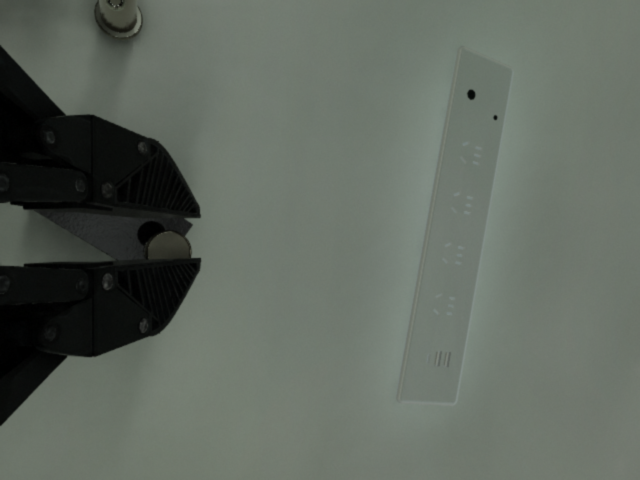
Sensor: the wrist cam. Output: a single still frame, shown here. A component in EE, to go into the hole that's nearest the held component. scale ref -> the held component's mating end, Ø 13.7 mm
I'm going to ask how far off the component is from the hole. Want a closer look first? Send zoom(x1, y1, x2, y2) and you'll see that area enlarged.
zoom(100, 200, 200, 300)
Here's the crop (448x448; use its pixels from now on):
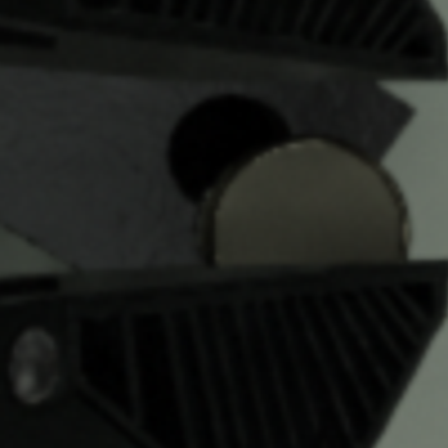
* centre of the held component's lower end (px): (254, 229)
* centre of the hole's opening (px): (232, 155)
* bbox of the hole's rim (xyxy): [167, 94, 296, 215]
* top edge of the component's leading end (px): (253, 171)
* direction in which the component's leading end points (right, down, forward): [-0.40, 0.02, 0.91]
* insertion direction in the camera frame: [-0.38, -0.04, 0.92]
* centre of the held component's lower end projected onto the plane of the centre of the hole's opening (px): (253, 227)
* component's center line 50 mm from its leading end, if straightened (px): (283, 263)

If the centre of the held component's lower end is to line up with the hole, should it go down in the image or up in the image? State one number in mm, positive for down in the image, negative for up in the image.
-8.7

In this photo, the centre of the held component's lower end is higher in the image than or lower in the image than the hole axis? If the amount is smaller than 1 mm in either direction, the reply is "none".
lower

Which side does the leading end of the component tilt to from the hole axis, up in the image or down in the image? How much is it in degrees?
down, 3 deg

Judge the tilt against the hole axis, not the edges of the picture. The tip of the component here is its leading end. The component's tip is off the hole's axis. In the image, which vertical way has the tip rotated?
Down

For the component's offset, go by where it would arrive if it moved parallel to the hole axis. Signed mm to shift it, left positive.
2.1 mm
